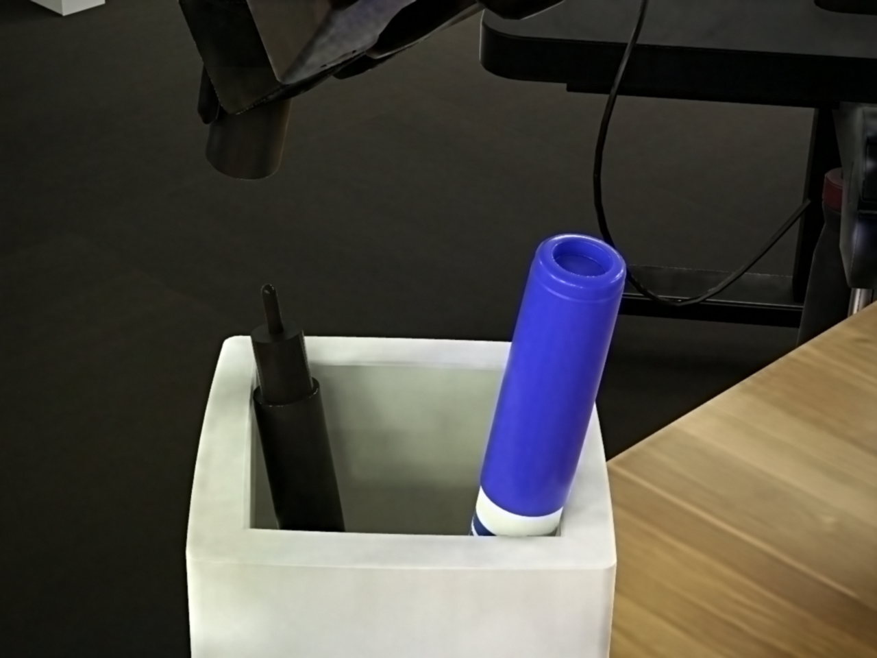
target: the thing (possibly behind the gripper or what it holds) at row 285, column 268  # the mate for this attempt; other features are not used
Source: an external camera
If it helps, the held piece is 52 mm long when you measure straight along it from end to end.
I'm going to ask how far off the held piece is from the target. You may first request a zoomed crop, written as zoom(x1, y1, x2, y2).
zoom(120, 50, 420, 350)
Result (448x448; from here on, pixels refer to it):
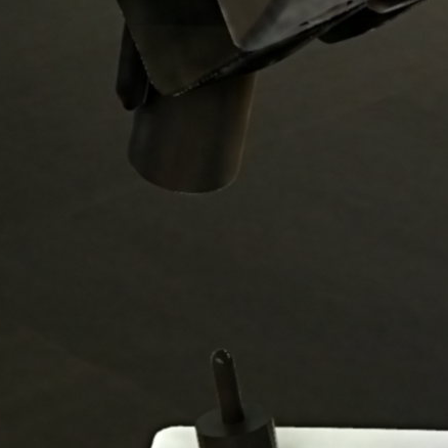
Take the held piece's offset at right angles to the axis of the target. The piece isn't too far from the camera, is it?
No, it isn't.
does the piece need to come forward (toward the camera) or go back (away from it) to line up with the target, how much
back, 1.3 mm
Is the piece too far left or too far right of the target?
left
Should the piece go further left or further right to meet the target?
right
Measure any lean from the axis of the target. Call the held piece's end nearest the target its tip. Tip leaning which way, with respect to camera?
Away from the camera.
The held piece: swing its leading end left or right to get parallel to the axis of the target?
right
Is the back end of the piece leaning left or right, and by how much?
Right, 9°
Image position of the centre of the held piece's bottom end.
[182, 162]
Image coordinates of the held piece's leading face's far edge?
[184, 131]
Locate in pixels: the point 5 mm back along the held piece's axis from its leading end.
[189, 124]
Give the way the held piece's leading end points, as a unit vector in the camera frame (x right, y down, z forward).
[-0.21, 0.76, 0.61]
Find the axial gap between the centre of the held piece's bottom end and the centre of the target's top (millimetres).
24.5 mm
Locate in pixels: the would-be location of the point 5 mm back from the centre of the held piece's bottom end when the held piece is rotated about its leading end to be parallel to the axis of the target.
[181, 120]
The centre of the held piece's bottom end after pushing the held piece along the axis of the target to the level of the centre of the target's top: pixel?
[187, 357]
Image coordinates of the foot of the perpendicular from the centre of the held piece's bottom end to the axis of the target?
[218, 157]
